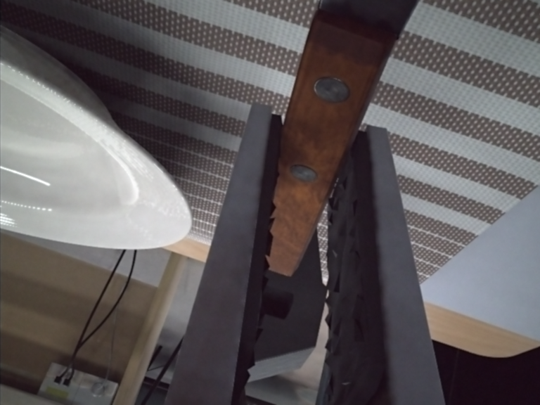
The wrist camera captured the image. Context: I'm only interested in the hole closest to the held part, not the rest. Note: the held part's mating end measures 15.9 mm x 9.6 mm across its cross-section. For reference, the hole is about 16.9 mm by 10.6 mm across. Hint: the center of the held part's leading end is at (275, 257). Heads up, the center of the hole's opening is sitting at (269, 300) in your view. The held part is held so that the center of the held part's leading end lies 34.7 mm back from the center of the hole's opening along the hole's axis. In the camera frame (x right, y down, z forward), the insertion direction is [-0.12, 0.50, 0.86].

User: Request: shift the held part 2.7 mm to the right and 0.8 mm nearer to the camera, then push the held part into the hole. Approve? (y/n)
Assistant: No. Swing the held part's tail end 3 degrees further from the camera, pivoting on its leading end. Turn it 3 degrees anticlockwise, as seen from its tail end. Then make that move, and push it straight in.
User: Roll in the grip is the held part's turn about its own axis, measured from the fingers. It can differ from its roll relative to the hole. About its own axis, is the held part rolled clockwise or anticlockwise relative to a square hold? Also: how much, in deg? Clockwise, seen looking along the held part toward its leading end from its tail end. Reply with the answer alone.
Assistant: clockwise, 11 degrees
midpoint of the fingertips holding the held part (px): (307, 163)
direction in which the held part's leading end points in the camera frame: [-0.12, 0.44, 0.89]
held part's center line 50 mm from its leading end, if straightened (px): (302, 168)
